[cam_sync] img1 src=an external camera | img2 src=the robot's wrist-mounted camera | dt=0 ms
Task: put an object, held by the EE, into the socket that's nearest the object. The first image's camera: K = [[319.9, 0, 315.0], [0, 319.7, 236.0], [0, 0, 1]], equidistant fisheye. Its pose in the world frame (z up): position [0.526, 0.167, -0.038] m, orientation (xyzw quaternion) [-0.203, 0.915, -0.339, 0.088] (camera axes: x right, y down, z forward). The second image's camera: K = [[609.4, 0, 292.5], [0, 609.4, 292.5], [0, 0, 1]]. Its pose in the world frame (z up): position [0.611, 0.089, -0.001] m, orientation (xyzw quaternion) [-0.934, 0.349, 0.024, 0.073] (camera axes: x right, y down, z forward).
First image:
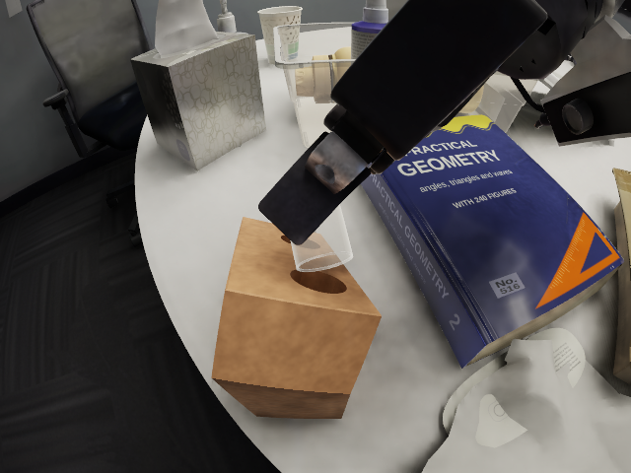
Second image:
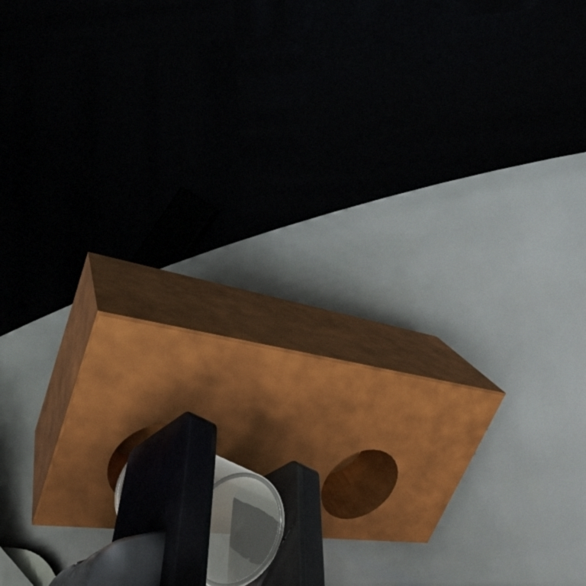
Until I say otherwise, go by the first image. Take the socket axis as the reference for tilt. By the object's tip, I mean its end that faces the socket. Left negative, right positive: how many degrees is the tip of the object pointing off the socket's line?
28.0°
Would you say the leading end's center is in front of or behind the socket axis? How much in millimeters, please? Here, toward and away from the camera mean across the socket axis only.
0 mm
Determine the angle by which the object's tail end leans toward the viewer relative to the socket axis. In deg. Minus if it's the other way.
-0.9
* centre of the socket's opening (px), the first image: (318, 280)
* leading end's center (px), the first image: (324, 262)
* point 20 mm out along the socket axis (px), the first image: (331, 235)
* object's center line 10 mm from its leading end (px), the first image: (319, 239)
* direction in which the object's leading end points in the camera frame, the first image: [0.22, 0.96, 0.15]
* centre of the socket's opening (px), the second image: (159, 466)
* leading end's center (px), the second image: (164, 489)
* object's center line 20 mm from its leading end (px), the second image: (204, 512)
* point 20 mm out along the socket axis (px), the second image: (173, 523)
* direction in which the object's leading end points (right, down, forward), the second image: [-0.59, 0.03, 0.81]
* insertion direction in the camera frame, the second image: [-0.34, -0.38, 0.86]
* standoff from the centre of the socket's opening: 8 mm
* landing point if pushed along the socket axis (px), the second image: (159, 467)
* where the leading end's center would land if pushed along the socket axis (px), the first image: (319, 280)
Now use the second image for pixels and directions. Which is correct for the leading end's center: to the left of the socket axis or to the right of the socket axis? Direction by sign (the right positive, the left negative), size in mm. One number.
0
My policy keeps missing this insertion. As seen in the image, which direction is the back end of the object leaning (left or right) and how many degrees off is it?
Right, 19.7 degrees
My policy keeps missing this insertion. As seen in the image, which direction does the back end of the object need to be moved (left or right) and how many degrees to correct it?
Left, 19.7 degrees
